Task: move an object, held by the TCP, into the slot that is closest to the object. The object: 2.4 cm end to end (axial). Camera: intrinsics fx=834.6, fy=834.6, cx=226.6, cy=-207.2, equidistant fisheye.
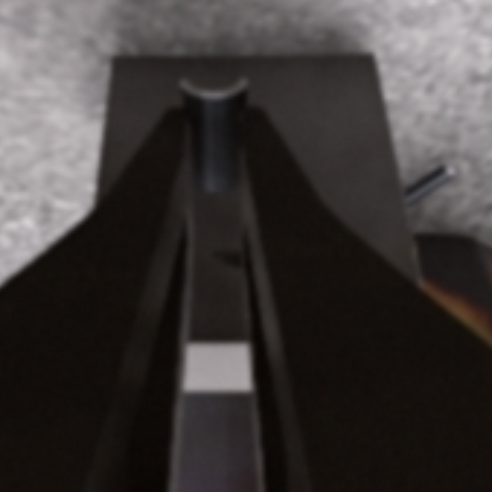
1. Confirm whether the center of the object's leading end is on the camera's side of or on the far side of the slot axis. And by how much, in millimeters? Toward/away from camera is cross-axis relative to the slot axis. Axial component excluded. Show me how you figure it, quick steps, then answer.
Leading end at (217, 185), slot at (242, 259)
Gap along the axis ≈ 18.2 mm
Pushed straight in, it lands at (217, 248)
Its miss has a component of 10.2 px away from the camera
Scale that way ≈ 5.0 px/mm
Offset = 10.2 / 5.0 = 2.0 mm
So: far side, 2.0 mm
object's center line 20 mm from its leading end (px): (214, 105)
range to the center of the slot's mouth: 14.2 cm
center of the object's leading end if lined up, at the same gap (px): (245, 196)
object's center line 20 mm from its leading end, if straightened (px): (217, 96)
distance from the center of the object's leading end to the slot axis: 4.6 mm
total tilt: 4 degrees
